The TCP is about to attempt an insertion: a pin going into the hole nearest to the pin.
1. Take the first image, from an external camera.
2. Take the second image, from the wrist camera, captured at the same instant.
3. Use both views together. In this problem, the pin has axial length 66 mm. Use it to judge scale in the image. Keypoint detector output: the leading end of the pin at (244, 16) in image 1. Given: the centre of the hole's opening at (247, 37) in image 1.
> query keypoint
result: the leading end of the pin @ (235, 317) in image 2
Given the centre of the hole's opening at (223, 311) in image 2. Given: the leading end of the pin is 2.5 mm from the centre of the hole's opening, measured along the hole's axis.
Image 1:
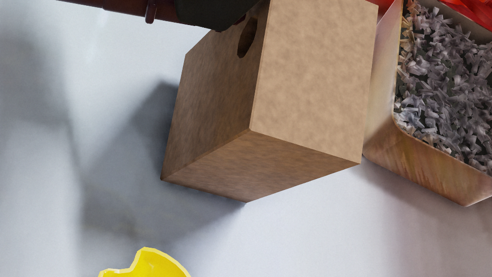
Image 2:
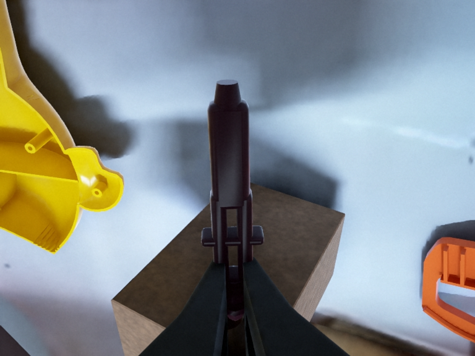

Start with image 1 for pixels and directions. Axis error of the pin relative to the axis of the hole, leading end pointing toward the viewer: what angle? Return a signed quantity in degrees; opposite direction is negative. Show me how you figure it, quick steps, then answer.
If it were straight, the pin would be seen about 73° from end-on
It's seen about 76° from end-on
Its back end leans 76 - 73 = 3° away from the viewer, so its leading end points toward the viewer
Final answer: 3
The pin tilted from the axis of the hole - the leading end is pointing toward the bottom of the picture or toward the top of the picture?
Up
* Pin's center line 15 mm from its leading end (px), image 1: (193, 7)
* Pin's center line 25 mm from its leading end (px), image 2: (232, 242)
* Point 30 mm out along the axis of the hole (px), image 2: (222, 235)
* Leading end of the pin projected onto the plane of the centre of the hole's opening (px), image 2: (235, 323)
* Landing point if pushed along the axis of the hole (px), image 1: (252, 19)
